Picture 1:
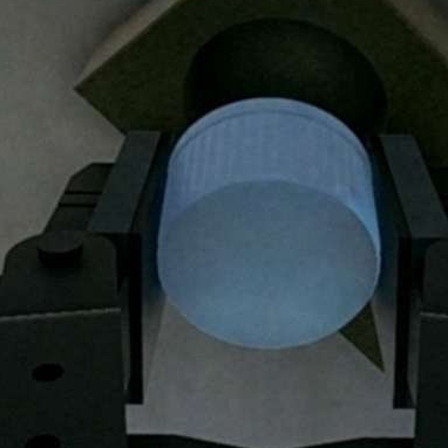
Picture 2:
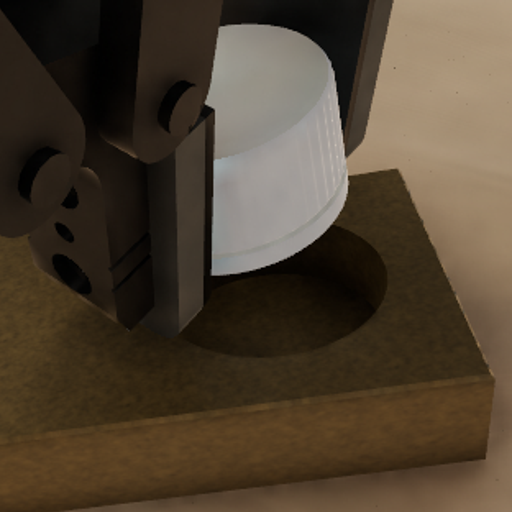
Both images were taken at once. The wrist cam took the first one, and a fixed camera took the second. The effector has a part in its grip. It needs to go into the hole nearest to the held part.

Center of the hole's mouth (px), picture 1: (283, 108)
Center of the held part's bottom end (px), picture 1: (269, 183)
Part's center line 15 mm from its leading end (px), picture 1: (268, 254)
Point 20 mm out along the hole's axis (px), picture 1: (263, 189)
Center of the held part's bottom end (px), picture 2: (234, 198)
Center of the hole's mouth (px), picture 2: (268, 282)
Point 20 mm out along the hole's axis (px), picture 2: (259, 158)
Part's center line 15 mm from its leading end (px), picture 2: (214, 107)
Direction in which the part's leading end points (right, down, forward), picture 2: [0.27, 0.64, 0.72]
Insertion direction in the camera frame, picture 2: [0.18, 0.73, 0.66]
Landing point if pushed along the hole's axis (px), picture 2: (241, 269)
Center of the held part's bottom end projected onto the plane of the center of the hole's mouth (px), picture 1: (280, 135)
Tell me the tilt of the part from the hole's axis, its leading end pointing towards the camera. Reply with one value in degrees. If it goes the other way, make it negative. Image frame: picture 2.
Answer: -6
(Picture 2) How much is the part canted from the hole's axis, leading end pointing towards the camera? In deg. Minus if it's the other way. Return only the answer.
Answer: -6
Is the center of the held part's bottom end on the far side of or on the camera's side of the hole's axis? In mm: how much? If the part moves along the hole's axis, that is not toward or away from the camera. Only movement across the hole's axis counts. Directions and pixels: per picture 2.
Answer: Far side, 3.7 mm
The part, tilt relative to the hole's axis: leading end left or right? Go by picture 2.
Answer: Right
